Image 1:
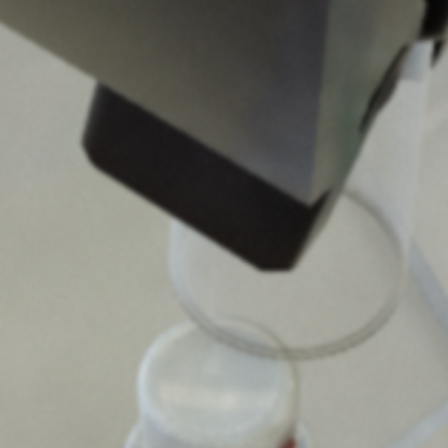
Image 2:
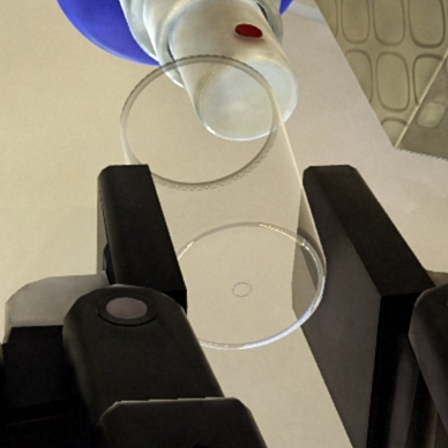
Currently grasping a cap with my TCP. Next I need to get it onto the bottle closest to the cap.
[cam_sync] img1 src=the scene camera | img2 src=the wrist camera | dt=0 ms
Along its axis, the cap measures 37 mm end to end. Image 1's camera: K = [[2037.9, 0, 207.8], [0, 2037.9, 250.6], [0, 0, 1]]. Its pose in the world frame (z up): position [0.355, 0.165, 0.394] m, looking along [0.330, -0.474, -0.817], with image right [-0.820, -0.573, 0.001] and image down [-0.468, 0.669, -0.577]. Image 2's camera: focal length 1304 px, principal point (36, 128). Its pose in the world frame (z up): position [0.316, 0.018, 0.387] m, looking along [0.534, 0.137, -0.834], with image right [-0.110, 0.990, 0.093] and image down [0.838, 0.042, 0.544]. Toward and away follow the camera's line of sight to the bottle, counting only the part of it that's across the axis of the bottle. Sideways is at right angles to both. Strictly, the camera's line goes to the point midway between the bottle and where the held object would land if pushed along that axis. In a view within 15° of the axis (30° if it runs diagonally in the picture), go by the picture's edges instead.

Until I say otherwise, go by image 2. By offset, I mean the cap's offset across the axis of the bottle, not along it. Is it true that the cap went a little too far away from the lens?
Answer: No

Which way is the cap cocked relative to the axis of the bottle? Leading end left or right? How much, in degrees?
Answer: Right, 3°

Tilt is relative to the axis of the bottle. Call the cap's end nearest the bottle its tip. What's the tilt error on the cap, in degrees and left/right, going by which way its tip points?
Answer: 3° right
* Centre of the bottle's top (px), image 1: (219, 378)
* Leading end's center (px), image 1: (287, 264)
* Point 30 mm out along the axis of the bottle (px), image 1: (221, 196)
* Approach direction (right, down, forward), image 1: [0.00, 0.58, 0.82]
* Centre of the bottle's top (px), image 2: (248, 99)
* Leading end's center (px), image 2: (199, 123)
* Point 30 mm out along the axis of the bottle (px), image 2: (299, 218)
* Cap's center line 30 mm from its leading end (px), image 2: (232, 253)
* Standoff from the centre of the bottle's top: 0.0093 m
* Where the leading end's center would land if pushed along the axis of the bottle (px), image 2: (187, 89)
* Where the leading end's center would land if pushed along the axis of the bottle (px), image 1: (284, 316)

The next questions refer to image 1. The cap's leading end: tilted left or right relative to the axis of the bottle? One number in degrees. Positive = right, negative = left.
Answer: -1
